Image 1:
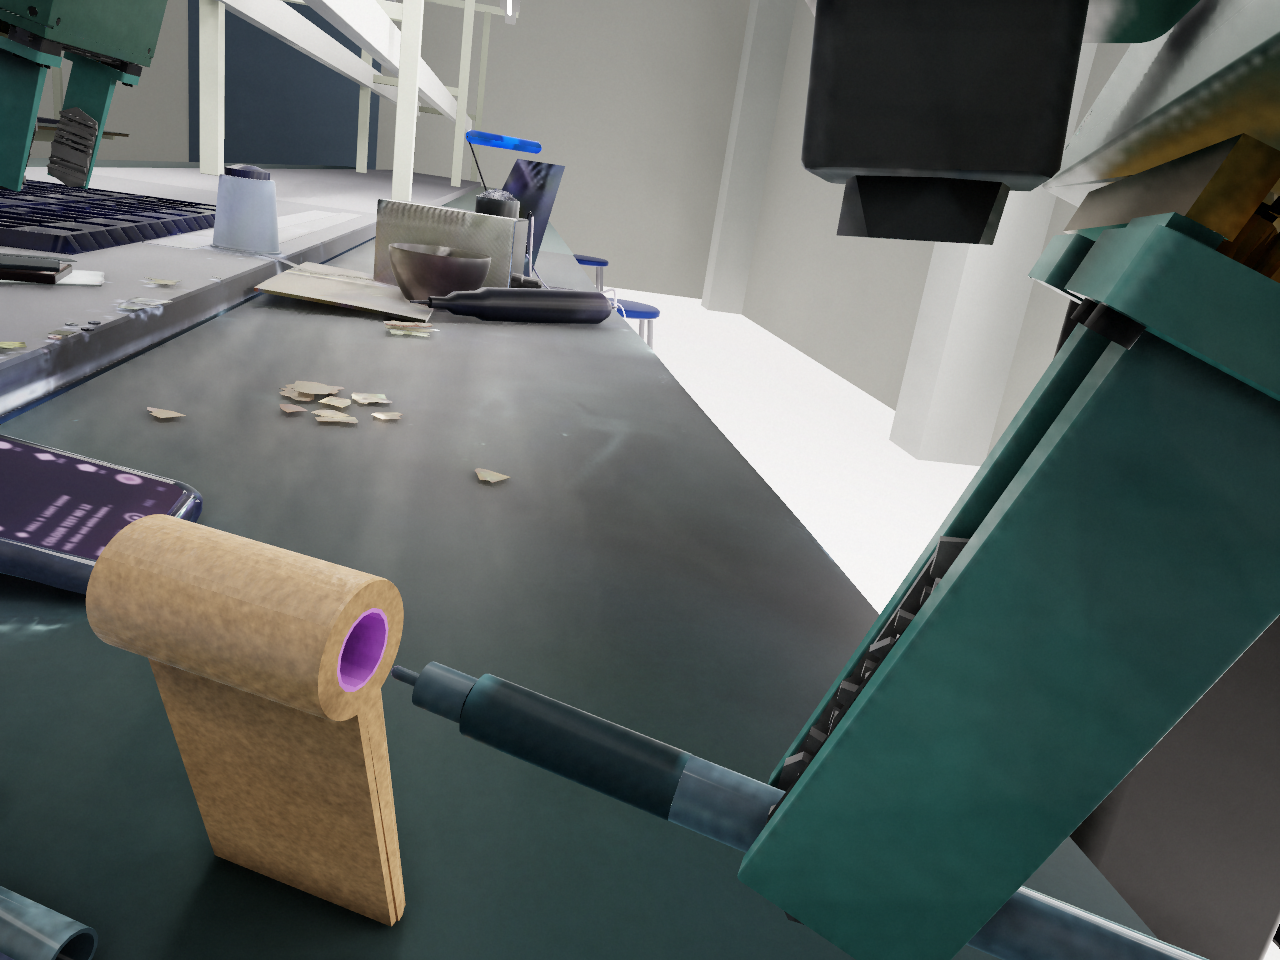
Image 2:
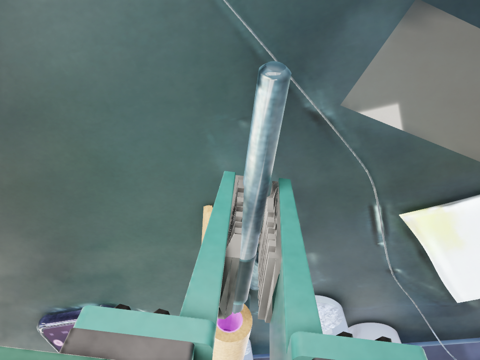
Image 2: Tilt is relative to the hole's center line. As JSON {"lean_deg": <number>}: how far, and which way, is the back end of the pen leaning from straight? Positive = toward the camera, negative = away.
{"lean_deg": -5}
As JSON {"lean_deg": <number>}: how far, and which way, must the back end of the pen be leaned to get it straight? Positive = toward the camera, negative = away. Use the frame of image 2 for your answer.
{"lean_deg": 5}
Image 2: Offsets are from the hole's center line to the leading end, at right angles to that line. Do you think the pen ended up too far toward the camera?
No
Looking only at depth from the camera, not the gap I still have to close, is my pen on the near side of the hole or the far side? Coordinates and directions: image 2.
It's on the far side.
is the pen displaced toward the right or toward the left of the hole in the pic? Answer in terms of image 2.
toward the right
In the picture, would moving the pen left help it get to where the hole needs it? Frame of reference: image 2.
Yes
